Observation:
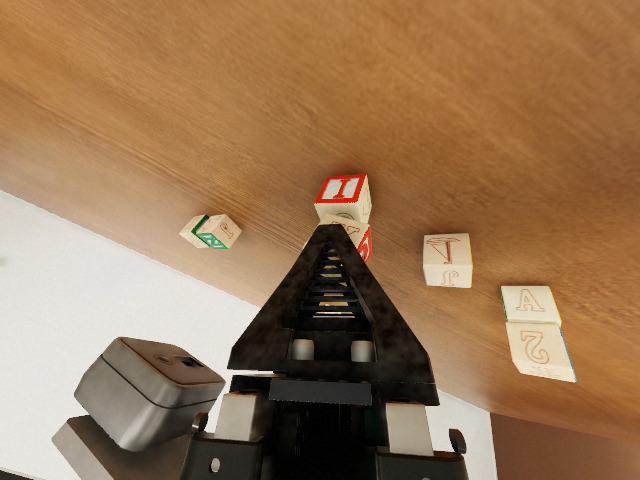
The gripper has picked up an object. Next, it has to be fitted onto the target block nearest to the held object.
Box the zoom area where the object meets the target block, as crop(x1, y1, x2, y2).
crop(280, 170, 410, 300)
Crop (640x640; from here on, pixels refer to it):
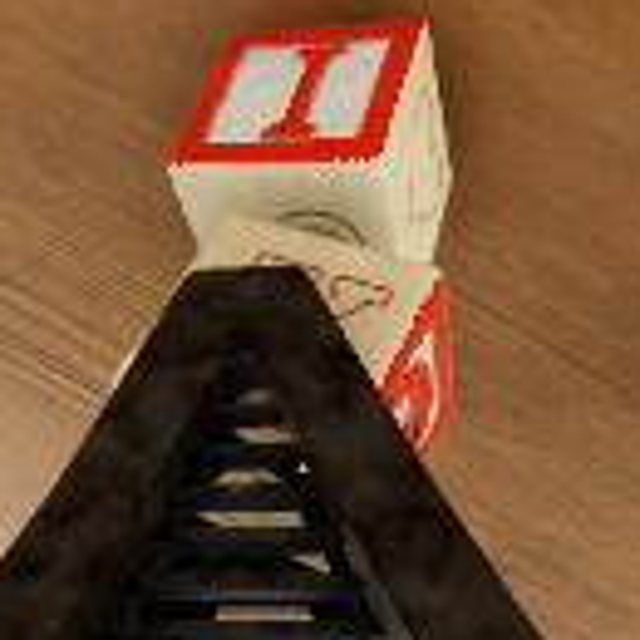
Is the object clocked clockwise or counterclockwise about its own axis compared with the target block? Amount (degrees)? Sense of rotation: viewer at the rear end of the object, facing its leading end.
Clockwise, 6 degrees
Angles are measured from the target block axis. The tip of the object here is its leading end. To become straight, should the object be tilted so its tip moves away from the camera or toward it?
It should be tilted so its tip moves away from the camera.
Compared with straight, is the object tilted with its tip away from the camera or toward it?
It's tilted with its tip toward the camera.
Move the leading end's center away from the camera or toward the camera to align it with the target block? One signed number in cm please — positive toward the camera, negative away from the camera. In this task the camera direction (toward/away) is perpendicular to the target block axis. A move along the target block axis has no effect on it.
0.07
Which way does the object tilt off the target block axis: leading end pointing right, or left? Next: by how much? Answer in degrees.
Right, 11 degrees
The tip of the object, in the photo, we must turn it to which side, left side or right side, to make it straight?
left
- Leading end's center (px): (346, 308)
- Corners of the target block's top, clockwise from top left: (160, 165), (381, 160), (417, 323), (223, 314)
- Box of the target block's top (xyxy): [160, 160, 417, 323]
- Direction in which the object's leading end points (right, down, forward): [0.50, -0.76, 0.42]
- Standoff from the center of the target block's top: 0.68 cm
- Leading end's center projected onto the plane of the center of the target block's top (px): (357, 271)
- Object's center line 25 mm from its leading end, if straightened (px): (297, 464)
